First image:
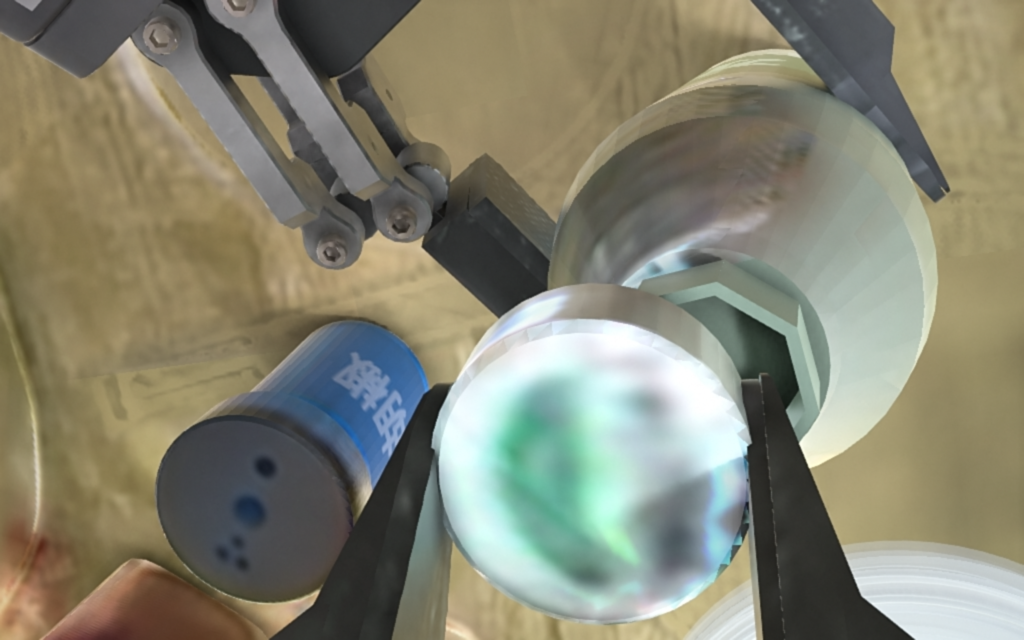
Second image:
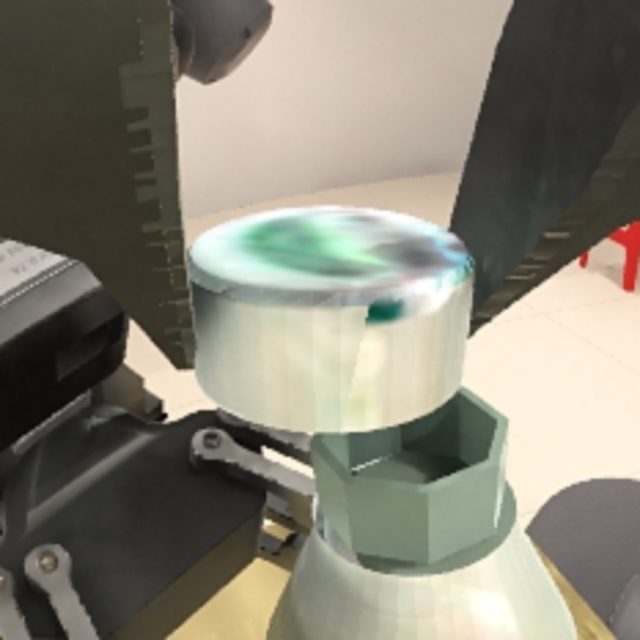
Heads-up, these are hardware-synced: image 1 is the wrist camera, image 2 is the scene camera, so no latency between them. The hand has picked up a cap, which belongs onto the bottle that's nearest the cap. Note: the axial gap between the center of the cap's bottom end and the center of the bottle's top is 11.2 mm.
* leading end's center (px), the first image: [601, 425]
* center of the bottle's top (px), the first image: [701, 394]
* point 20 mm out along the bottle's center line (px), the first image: [682, 462]
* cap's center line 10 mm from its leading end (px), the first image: [594, 463]
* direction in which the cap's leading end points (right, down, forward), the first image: [0.13, -0.29, 0.95]
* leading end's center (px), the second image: [328, 362]
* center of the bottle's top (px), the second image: [410, 429]
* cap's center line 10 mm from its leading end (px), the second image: [328, 280]
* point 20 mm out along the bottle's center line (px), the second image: [404, 279]
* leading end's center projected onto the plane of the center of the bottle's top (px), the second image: [338, 442]
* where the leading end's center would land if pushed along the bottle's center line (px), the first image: [617, 390]
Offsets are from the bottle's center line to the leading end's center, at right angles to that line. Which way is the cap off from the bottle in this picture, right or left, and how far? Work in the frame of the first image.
Left, 8.6 mm
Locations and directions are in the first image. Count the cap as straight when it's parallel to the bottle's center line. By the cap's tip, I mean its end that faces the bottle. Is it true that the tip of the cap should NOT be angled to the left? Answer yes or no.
yes
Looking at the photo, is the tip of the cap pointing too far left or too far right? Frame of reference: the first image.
It's pointing too far left.
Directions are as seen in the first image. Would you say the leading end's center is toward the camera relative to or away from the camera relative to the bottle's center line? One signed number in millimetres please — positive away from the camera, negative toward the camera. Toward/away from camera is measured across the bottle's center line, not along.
3.0
